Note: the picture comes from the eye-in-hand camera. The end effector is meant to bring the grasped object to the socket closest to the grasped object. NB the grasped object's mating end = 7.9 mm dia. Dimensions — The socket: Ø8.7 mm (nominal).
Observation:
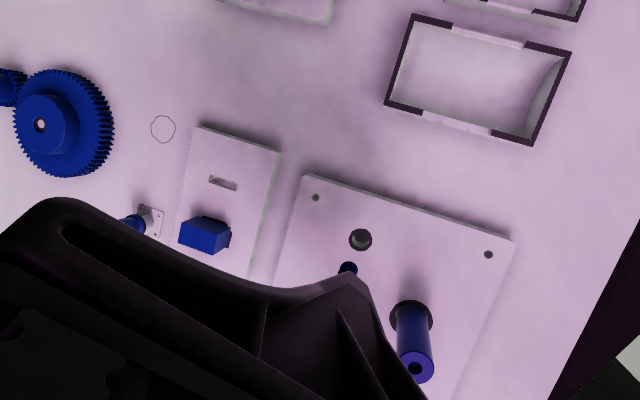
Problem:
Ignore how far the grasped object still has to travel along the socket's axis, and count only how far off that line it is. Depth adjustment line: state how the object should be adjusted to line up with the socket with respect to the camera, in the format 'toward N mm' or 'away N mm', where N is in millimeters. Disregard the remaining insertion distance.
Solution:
toward 5 mm
